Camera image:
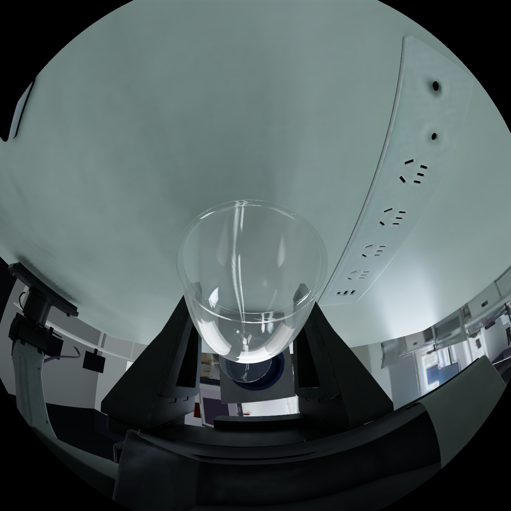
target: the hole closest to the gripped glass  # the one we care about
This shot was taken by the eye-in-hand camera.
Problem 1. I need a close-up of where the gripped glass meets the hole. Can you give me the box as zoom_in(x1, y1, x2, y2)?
zoom_in(180, 210, 390, 420)
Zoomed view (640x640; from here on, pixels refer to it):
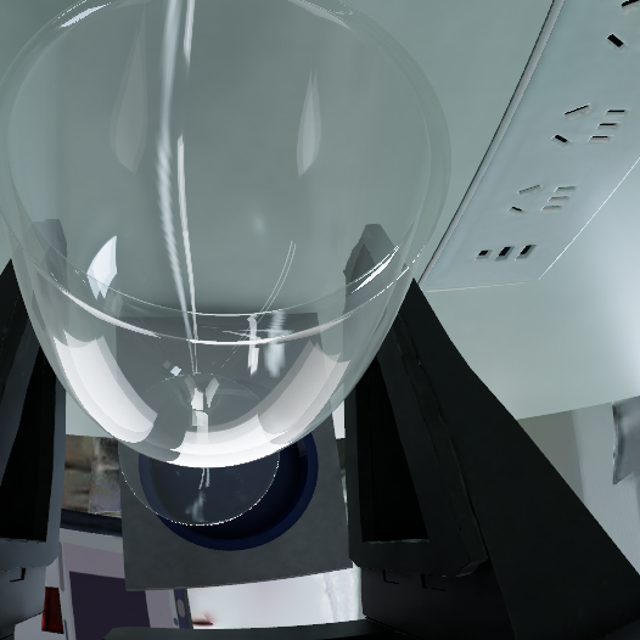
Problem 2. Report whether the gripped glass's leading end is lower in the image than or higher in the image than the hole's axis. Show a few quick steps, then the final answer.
Leading end at (199, 448), hole at (230, 463)
Gap along the axis ≈ 4.0 mm
Pushed straight in, it lands at (198, 449)
Its miss has a component of 12.9 px toward the top of the picture
Scale that way ≈ 2.21 px/mm
Offset = 12.9 / 2.21 = 5.8 mm
Answer: higher
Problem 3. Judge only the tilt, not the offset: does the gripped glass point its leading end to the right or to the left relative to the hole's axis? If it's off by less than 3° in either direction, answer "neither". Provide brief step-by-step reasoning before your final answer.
Leading end at (199, 448)
50 mm back along its center line: (200, 426)
If it were straight, that would be at (215, 431)
The difference has a component of 14.6 px to the left
At about 2.88 px/mm, that's 14.6 / 2.88 = 5.1 mm
Its tail end leans asin(5.1 / 50) = 6° that way, so its leading end points to the right
Answer: right
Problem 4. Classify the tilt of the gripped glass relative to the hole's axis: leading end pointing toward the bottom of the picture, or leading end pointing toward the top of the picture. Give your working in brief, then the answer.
Leading end at (199, 448)
50 mm back along its center line: (200, 426)
If it were straight, that would be at (215, 431)
The difference has a component of 3.8 px toward the top of the picture
At about 2.75 px/mm, that's 3.8 / 2.75 = 1.4 mm
Its tail end leans asin(1.4 / 50) = 2° that way, so its leading end points toward the bottom of the picture
Answer: down
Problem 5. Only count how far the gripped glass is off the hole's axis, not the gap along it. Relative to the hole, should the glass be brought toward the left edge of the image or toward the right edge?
It should be brought toward the right edge.
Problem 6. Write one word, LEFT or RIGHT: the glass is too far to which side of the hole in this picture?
LEFT
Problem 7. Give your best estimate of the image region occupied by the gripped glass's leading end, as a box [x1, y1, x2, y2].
[119, 374, 279, 525]
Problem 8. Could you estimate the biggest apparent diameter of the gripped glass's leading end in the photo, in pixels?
160 px
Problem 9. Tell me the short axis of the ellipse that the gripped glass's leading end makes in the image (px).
150 px
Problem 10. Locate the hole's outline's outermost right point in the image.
(307, 462)
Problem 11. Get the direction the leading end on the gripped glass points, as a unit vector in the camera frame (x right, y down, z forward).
[-0.06, 0.63, 0.78]
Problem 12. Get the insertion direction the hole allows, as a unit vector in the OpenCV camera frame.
[-0.16, 0.60, 0.79]
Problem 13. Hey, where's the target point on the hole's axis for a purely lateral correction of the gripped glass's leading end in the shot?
(231, 462)
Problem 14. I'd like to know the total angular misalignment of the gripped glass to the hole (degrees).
6°
